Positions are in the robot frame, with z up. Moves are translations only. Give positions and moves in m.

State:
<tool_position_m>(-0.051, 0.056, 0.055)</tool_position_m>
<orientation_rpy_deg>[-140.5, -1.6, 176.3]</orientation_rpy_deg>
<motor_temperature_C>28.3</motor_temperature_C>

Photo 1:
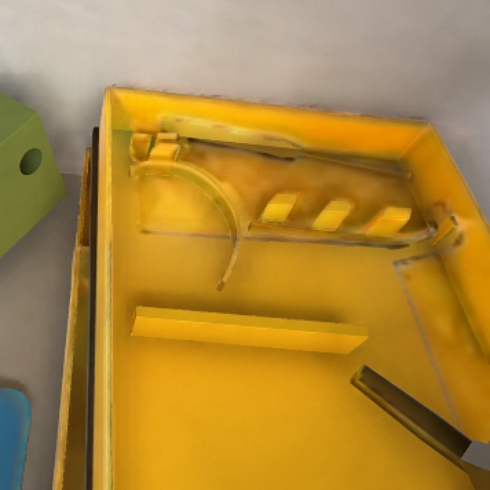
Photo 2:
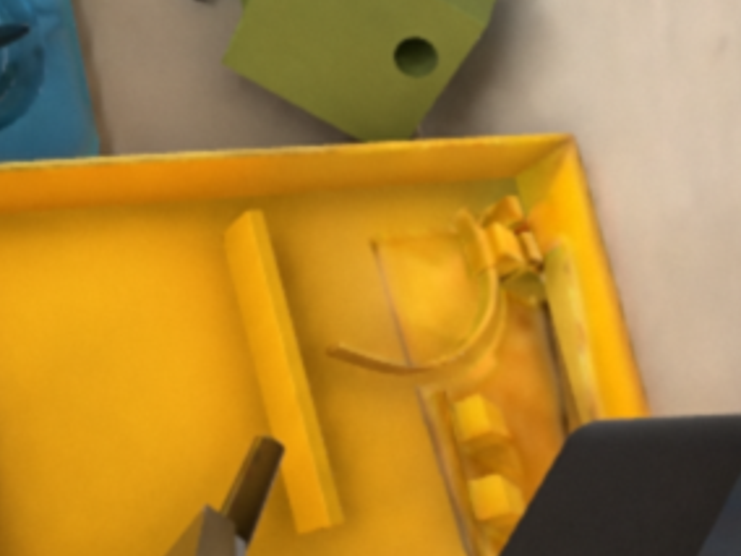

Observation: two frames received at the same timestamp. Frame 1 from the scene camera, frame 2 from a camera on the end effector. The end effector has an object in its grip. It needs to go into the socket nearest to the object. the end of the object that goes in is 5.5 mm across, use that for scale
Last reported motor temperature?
28.3 C
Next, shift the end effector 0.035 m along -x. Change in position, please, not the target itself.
(-0.035, 0.000, 0.000)
